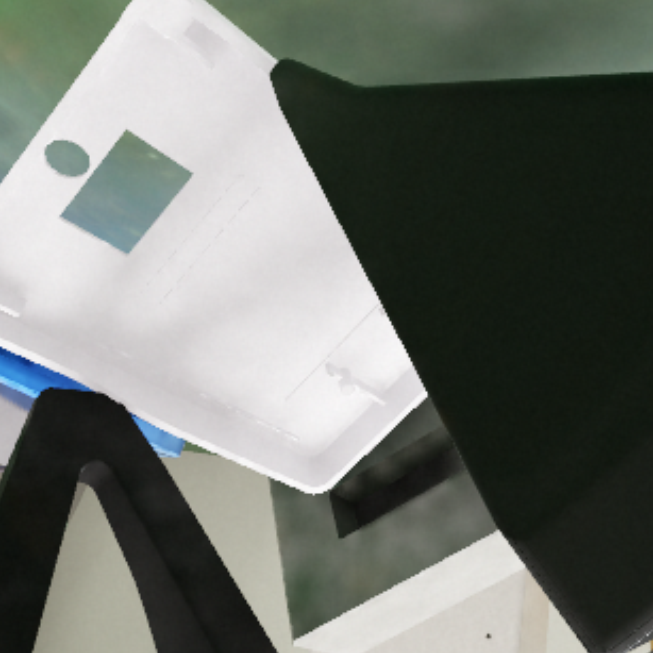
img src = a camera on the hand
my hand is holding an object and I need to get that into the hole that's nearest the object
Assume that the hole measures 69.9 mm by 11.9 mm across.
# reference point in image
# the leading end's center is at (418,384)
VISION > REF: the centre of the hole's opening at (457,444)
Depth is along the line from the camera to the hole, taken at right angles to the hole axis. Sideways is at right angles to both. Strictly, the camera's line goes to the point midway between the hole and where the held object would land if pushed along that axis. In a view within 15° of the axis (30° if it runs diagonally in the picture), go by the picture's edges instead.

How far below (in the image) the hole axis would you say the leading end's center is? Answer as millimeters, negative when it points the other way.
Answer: -4.1
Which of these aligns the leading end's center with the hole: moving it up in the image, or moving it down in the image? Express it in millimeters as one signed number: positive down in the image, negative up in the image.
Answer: 4.1
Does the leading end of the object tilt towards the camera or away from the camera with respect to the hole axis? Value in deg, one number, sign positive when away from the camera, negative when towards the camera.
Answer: -14.3
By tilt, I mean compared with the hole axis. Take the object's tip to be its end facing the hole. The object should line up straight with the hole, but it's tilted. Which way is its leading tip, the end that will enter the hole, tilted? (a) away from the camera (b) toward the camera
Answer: b
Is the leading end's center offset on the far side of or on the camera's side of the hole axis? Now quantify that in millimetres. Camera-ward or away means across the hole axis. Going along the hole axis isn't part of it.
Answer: 4.5 mm to the far side
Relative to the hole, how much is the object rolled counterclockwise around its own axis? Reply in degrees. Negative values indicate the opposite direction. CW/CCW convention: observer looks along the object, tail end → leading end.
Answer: 4.7
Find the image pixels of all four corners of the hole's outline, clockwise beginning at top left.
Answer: (328,491), (577,346), (606,389), (339,540)
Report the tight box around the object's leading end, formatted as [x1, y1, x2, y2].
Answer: [316, 266, 538, 497]
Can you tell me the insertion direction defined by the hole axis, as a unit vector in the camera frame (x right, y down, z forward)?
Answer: [0.51, 0.58, 0.63]
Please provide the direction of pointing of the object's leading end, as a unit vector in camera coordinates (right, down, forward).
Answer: [0.72, 0.53, 0.44]
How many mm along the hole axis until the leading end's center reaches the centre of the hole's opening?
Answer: 19.8 mm
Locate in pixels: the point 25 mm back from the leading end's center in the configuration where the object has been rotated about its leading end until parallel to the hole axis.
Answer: (359,330)
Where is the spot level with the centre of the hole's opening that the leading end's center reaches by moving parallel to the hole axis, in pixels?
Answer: (455,418)
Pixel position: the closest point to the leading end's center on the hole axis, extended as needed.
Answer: (418,411)
